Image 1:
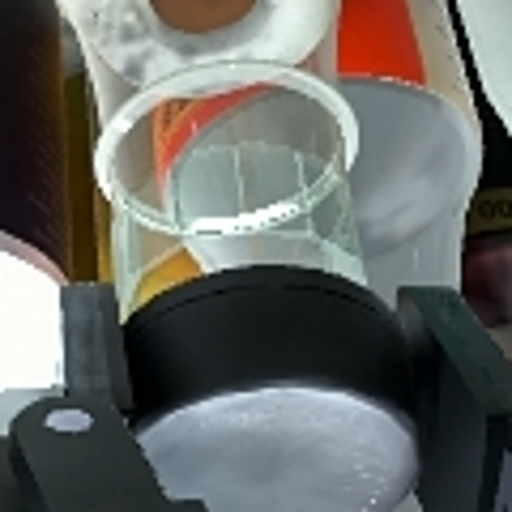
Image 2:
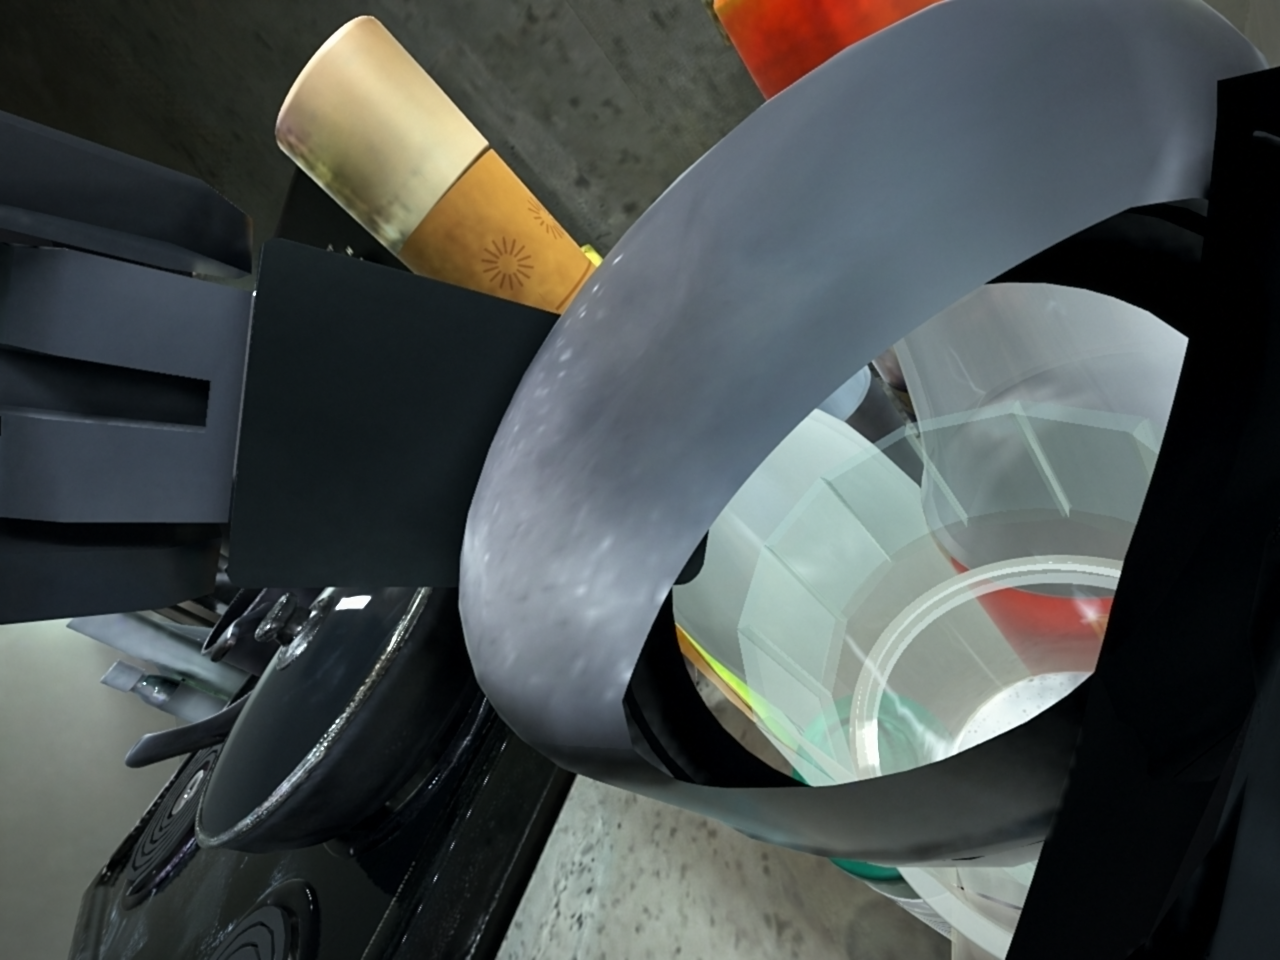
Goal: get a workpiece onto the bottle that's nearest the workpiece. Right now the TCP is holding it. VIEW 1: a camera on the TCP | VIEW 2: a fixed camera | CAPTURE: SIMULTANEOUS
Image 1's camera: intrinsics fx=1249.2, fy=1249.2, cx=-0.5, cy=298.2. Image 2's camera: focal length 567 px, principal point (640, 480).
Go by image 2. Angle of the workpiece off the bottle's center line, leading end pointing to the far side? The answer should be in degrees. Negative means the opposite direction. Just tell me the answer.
5
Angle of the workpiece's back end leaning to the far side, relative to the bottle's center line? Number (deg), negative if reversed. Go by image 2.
-5
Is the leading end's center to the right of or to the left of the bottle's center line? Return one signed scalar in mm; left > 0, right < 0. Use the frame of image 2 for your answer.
0
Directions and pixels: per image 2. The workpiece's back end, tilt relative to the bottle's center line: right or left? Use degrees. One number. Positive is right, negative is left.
-6
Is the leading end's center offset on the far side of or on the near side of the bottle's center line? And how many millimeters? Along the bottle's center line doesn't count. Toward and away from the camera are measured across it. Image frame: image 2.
0 mm
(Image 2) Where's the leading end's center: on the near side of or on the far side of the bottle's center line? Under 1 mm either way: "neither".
neither
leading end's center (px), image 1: (252, 365)
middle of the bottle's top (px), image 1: (241, 304)
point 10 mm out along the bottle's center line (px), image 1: (249, 365)
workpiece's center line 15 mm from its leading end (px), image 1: (265, 456)
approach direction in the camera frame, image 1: [0.00, -0.82, 0.58]
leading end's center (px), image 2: (868, 501)
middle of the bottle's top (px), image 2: (937, 581)
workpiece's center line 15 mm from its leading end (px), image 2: (719, 365)
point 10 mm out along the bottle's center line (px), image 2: (874, 500)
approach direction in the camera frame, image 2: [0.65, 0.60, 0.47]
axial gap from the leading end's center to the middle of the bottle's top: 10 mm
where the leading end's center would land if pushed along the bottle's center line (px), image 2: (931, 581)
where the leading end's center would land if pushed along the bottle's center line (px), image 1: (244, 303)
